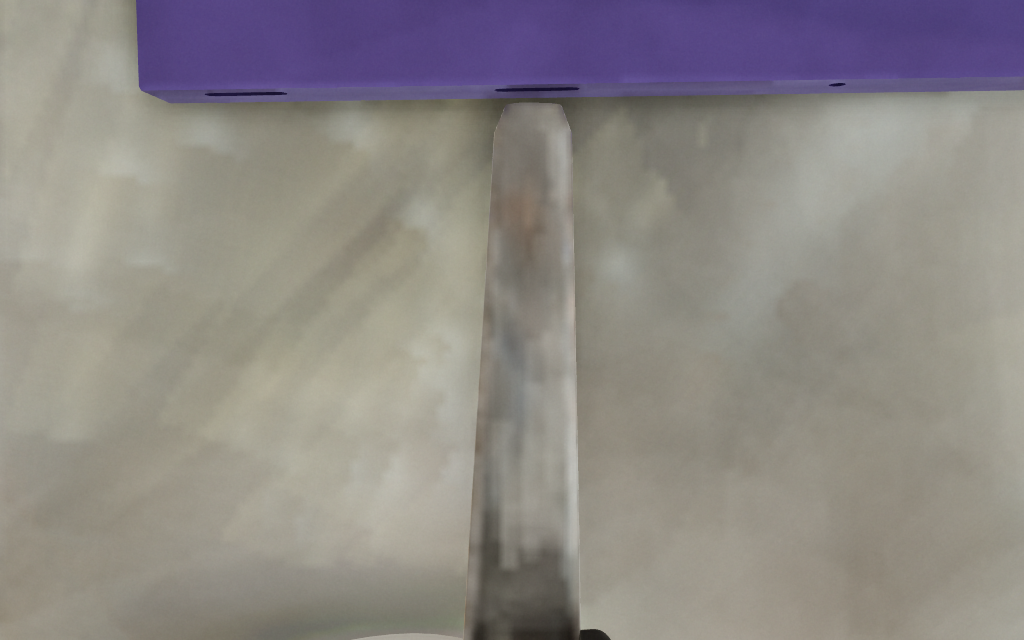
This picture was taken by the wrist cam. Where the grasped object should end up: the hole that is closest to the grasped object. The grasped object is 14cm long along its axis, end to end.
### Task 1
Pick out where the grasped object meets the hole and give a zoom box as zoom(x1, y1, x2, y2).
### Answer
zoom(310, 20, 660, 370)
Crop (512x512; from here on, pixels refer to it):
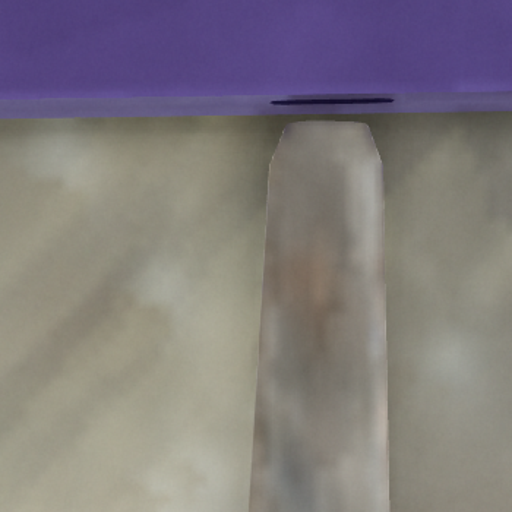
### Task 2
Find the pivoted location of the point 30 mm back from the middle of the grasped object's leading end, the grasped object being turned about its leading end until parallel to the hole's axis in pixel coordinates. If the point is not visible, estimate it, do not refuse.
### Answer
[328, 432]
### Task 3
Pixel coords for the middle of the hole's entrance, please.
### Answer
[331, 101]
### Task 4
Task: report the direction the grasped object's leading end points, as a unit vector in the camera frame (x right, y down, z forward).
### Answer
[0.02, -0.99, 0.13]
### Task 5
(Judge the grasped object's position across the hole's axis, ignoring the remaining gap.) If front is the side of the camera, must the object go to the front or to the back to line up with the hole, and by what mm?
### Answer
To the back, 1.7 mm.
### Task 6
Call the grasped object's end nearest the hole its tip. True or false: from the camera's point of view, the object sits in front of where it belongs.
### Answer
True
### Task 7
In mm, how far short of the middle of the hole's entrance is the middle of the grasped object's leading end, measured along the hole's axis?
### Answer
2.4 mm
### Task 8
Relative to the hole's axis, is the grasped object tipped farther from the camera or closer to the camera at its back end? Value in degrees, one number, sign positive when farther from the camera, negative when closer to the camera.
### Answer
-11
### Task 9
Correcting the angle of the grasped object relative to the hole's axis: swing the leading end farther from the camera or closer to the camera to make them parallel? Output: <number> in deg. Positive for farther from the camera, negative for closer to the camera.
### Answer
-11
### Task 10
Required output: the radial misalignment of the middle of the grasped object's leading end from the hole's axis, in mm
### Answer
1.7 mm
